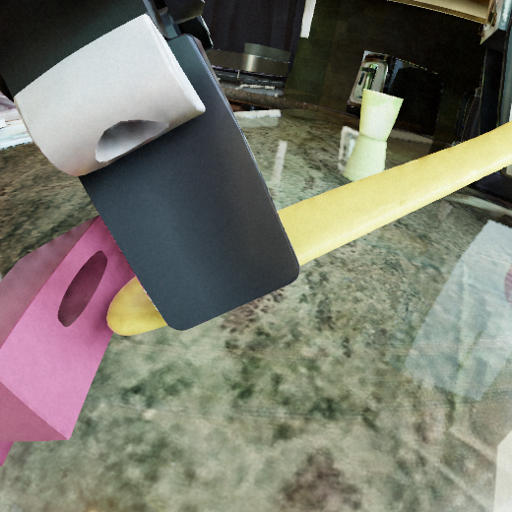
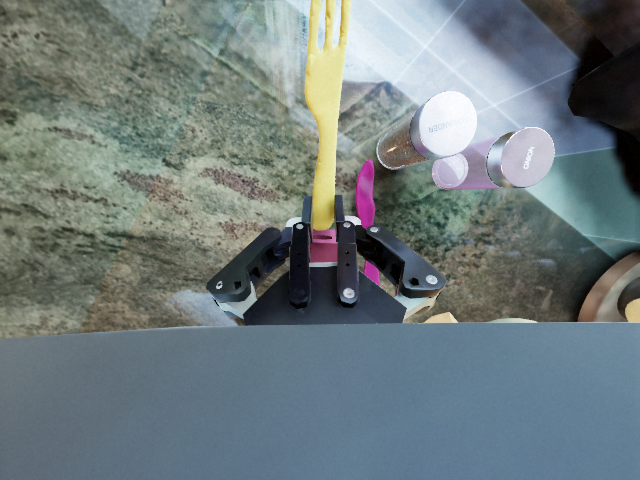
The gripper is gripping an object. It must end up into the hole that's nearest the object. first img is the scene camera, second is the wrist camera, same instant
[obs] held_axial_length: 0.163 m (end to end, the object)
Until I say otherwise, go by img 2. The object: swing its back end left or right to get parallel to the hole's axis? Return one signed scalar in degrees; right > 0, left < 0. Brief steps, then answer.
Leading end at (321, 230)
50 mm back along its center line: (322, 184)
If it were straight, that would be at (330, 184)
The difference has a component of 7.6 px left
At about 1.22 px/mm, that's 7.6 / 1.22 = 6.2 mm
Its back end leans asin(6.2 / 50) = 7° that way, so its leading end points right
Answer: 7
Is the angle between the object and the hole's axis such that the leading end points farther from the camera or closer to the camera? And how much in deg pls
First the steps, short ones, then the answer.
Leading end at (321, 230)
50 mm back along its center line: (322, 184)
If it were straight, that would be at (330, 184)
The difference has a component of 1.2 px closer to the camera
At about 0.62 px/mm, that's 1.2 / 0.62 = 1.9 mm
Its back end leans asin(1.9 / 50) = 2° that way, so its leading end points farther from the camera
Answer: 2° farther
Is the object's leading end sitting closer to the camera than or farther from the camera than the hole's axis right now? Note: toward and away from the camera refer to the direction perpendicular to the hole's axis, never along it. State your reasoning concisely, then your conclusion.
Img 2: leading end at (321, 230), hole at (319, 237)
Img 1: leading end at (110, 312), hole at (84, 285)
Let g be the gap along the axis, d the offset away from img 2's camera, and s the offset to the right in img 2
s ≈ -0.1 mm
In img 2 it looks 7.0 mm out along the axis: 0.74 g + 0.68 d = 7.0
In img 1 it looks 7.4 mm across the axis (down is positive): 0.98 d + 0.19 s = 7.4
Solving: g = 2.5 mm, d = 7.6 mm
Answer: Farther
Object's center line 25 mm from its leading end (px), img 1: (211, 266)
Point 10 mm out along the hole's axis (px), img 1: (118, 271)
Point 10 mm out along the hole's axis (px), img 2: (321, 229)
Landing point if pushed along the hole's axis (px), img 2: (320, 232)
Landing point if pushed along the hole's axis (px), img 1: (102, 315)
